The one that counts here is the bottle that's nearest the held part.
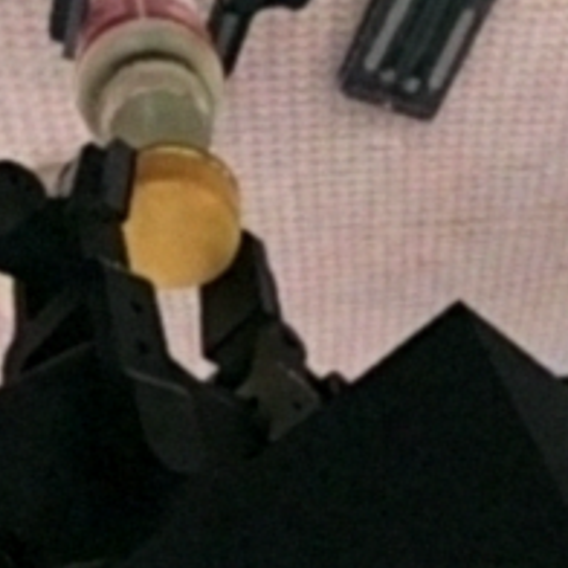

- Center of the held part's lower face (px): (173, 200)
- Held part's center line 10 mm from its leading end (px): (170, 221)
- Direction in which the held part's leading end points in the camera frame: [0.03, -0.59, 0.80]
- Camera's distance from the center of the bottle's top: 21.7 cm
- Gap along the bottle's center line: 19.6 mm
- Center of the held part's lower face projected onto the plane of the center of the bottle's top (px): (168, 169)

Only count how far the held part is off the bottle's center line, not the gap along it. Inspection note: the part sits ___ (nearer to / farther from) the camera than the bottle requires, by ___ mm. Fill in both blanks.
Farther from, 11.2 mm

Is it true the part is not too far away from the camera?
No

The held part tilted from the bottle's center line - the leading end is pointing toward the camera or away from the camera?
Toward

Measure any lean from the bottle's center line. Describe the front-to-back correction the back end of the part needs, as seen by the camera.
Leaning toward the camera

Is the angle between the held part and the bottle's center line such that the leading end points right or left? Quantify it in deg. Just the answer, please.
10° right

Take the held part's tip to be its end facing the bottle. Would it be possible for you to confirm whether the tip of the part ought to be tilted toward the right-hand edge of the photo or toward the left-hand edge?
It ought to be tilted toward the left-hand edge.

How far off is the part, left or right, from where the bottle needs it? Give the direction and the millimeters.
1.9 mm right

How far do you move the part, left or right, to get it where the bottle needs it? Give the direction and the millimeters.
1.9 mm left
